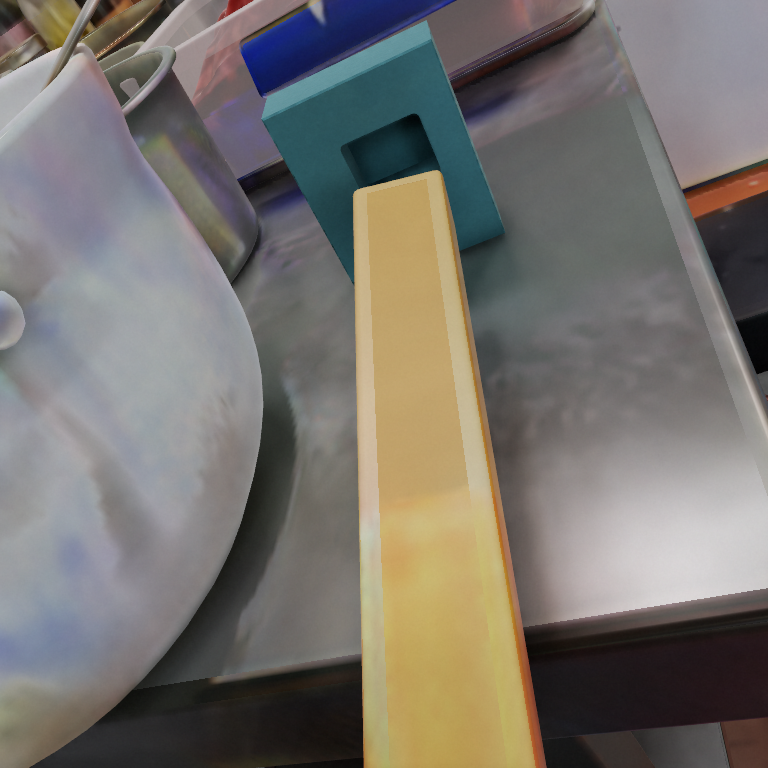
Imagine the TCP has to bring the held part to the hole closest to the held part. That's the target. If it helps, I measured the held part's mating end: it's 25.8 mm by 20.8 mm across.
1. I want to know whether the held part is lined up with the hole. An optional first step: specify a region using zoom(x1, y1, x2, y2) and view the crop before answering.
zoom(130, 50, 520, 440)
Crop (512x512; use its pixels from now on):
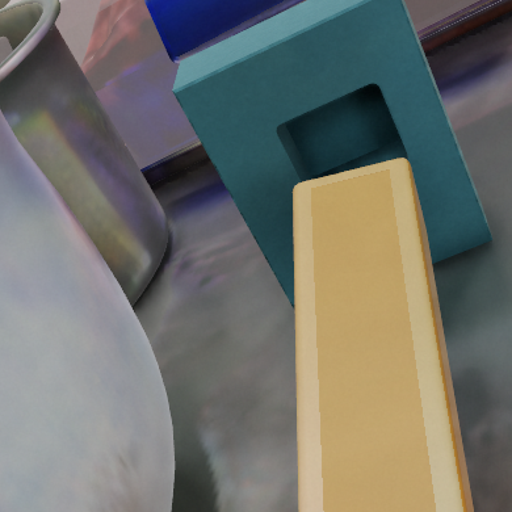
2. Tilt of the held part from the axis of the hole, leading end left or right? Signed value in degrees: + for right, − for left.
0
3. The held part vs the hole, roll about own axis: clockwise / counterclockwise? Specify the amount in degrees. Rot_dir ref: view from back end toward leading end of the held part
9° clockwise
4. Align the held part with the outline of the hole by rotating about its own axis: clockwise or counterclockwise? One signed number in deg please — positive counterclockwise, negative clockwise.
9
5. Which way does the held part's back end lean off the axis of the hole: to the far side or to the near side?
far side
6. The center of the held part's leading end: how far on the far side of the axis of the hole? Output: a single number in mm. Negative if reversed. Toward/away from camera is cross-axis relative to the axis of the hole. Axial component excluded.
0.0
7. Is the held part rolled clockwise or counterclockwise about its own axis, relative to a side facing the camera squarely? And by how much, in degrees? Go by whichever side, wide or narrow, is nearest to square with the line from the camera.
9° counterclockwise
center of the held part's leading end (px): (360, 206)
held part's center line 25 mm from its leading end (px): (367, 279)
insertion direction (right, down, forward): [-0.03, -0.64, 0.77]
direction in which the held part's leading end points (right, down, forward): [-0.04, -0.75, 0.66]
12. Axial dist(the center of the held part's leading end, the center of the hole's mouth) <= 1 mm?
no
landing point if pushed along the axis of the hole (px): (353, 143)
